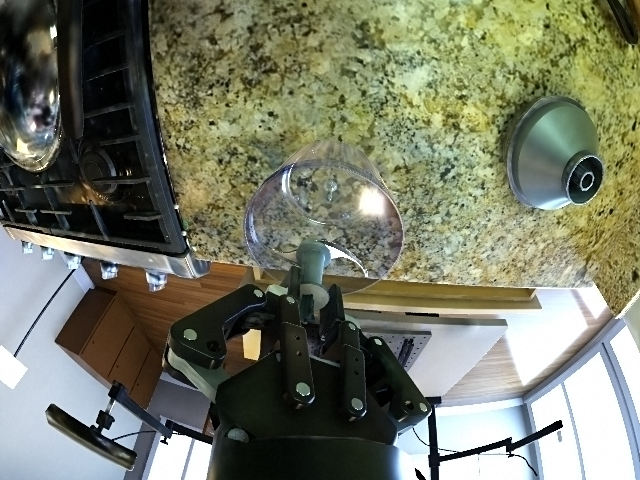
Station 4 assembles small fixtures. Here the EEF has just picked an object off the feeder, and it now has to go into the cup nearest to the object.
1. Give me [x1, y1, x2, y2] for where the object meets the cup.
[110, 70, 460, 420]
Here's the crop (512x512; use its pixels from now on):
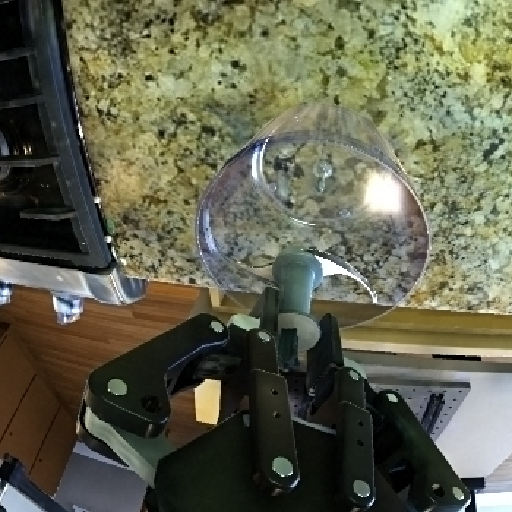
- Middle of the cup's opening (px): (310, 250)
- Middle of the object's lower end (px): (298, 263)
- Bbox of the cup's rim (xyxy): [198, 142, 426, 326]
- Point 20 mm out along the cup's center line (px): (306, 274)
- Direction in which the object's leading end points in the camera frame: [0.04, -0.54, 0.84]
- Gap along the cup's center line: 1.8 mm
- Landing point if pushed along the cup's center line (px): (299, 261)
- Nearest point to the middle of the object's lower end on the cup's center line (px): (310, 252)
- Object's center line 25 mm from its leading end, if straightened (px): (293, 294)

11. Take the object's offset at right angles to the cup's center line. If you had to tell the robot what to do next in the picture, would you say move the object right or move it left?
I'd say move it right.

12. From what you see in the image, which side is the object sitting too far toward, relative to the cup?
The left

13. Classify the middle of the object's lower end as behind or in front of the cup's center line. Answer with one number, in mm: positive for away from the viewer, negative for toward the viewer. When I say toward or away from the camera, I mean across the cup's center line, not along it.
+9.3

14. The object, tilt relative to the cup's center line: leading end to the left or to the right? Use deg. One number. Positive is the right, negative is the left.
-3

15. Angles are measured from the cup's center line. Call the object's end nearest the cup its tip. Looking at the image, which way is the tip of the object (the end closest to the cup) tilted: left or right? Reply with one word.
left

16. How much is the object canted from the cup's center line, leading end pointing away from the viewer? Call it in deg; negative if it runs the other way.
+6

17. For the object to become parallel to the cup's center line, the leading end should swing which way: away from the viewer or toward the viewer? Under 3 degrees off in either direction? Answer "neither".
Toward
